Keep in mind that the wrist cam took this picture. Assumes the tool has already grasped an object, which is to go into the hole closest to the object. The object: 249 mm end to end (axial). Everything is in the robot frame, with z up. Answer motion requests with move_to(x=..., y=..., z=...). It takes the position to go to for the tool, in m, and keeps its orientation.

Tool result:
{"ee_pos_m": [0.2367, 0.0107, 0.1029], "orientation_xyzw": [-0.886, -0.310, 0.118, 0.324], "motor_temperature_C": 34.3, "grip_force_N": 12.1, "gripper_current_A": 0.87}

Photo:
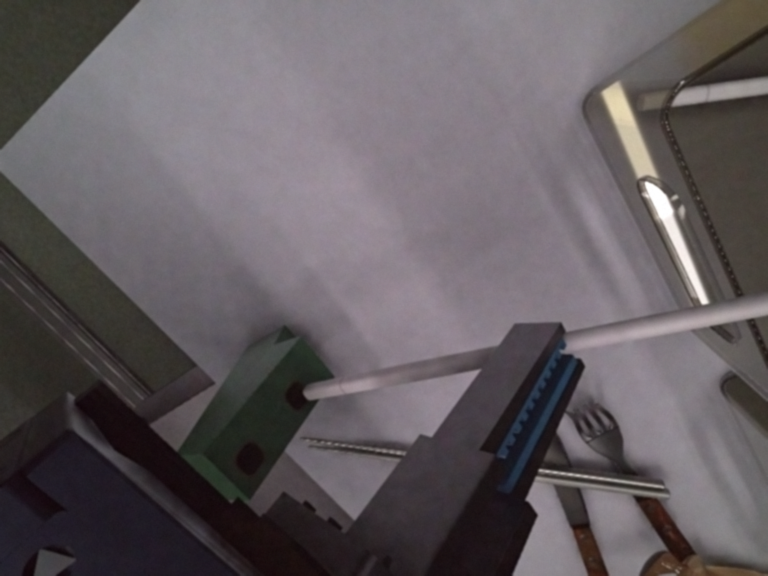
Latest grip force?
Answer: 12.1 N
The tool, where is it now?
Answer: [0.2367, 0.0107, 0.1029]
